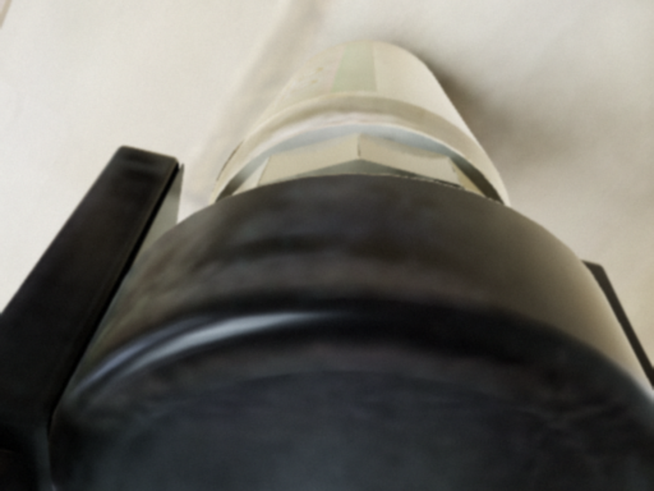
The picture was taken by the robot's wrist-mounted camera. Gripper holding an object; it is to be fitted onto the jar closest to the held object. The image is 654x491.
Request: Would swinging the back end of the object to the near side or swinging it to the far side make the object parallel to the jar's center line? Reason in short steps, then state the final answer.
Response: Leading end at (354, 379)
10 mm back along its center line: (354, 470)
If it were straight, that would be at (355, 455)
The difference has a component of 16.7 px to the far side
At about 8.66 px/mm, that's 16.7 / 8.66 = 1.9 mm
Its back end leans asin(1.9 / 10) = 11° that way, so its leading end points to the near side
Answer: Near side

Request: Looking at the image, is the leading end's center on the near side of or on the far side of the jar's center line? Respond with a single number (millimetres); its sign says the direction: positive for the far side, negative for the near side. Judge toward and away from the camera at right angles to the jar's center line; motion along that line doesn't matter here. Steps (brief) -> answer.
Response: Leading end at (354, 379), jar at (355, 333)
Gap along the axis ≈ 11.2 mm
Pushed straight on, it lands at (354, 318)
Its miss has a component of 14.8 px to the near side
Scale that way ≈ 7.08 px/mm
Offset = 14.8 / 7.08 = 2.1 mm
Answer: -2.1
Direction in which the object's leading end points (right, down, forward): [0.05, -0.59, 0.80]
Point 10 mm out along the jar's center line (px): (355, 388)
